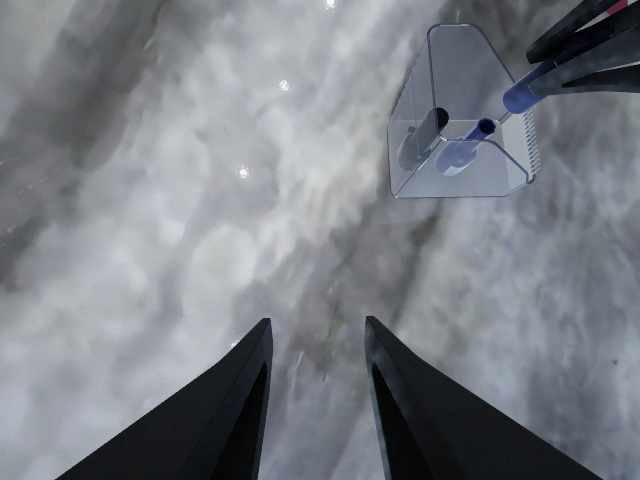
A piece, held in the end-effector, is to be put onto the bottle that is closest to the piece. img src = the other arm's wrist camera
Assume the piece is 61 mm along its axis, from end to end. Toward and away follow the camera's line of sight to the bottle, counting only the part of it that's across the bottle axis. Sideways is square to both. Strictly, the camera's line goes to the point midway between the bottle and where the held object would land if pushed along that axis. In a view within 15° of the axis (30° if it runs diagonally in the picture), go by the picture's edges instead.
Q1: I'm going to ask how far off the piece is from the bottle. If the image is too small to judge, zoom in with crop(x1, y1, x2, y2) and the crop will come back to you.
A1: crop(460, 60, 560, 160)
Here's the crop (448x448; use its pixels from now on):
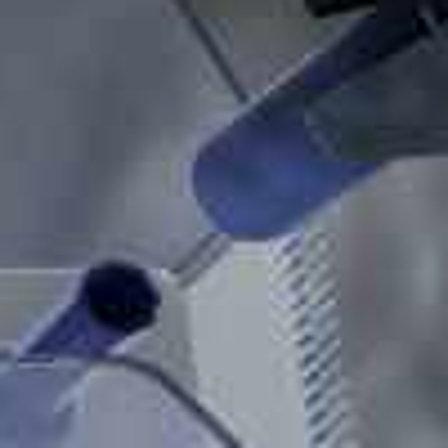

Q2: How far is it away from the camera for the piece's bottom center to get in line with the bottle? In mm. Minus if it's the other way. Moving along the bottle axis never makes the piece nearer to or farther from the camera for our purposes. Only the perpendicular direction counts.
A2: -1.3

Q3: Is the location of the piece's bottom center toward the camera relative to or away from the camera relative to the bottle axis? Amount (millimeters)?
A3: Away, 1.3 mm

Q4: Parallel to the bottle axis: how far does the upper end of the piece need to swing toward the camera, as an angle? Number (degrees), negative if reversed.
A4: 1
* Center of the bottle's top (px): (119, 298)
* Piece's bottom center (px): (250, 182)
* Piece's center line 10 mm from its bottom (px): (298, 146)
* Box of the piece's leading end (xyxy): [191, 122, 308, 243]
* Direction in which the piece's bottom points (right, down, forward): [-0.11, 0.10, 0.99]
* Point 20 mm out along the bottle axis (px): (183, 236)
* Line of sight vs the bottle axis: 40 degrees
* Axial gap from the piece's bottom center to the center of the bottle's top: 35.0 mm
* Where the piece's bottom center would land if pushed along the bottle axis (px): (128, 298)
